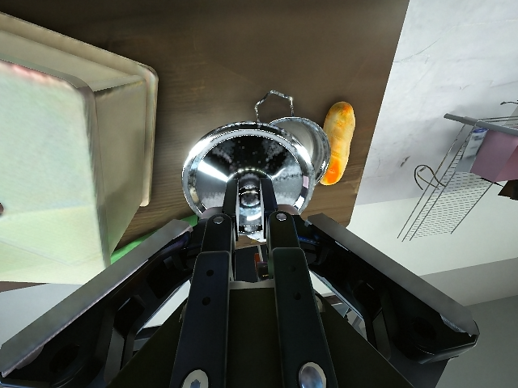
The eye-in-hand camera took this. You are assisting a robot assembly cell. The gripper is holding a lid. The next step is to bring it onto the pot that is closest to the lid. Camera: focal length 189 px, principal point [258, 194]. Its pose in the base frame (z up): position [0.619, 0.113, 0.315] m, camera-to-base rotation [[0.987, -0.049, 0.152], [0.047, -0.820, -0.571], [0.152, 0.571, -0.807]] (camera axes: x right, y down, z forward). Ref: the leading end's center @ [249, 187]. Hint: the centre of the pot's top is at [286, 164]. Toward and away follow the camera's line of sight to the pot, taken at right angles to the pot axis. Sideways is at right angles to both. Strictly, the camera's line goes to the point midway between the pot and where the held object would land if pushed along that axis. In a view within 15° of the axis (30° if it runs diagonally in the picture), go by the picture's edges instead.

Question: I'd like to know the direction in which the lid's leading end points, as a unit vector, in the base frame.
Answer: [0.09, 0.00, -1.00]
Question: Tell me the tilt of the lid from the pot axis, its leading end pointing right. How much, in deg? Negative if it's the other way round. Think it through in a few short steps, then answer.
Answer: Leading end at [249, 187]
10 mm back along its center line: [250, 195]
If it were straight, that would be at [251, 195]
The difference has a component of 1.2 px left
At about 1.38 px/mm, that's 1.2 / 1.38 = 0.9 mm
Its back end leans asin(0.9 / 10) = 5° that way, so its leading end points right
Answer: 5
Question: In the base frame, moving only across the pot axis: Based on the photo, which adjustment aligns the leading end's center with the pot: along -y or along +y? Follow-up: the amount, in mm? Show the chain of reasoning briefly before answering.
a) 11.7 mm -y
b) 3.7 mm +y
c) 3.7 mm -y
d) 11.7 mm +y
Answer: Move right ≈ 38.6 mm, along [0.91, 0.42, 0.00]
Move farther from the camera ≈ 30.7 mm, along [0.42, -0.91, 0.00]
y: 38.6 × 0.42 + 30.7 × -0.91 = -11.7 mm
Answer: a
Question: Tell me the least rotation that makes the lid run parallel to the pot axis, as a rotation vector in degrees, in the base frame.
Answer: [0, 5, 0]
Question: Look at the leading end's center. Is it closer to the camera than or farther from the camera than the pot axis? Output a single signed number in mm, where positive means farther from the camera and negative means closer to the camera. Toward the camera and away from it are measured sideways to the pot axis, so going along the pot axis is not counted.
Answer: -30.7
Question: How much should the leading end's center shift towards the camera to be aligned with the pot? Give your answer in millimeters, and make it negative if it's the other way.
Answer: -30.7
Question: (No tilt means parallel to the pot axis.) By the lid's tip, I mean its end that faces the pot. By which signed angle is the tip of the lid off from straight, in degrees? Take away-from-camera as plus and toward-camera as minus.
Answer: +2°
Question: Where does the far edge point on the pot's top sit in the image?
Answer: [298, 197]
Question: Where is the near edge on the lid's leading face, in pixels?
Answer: [222, 136]
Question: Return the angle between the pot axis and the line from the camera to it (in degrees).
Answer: 31°
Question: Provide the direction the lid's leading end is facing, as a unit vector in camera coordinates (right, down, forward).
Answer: [-0.06, -0.57, 0.82]
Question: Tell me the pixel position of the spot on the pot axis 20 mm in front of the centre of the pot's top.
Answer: [292, 173]
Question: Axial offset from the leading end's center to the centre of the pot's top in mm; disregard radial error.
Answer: 60.6 mm
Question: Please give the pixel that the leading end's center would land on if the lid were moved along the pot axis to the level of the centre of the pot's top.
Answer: [243, 155]
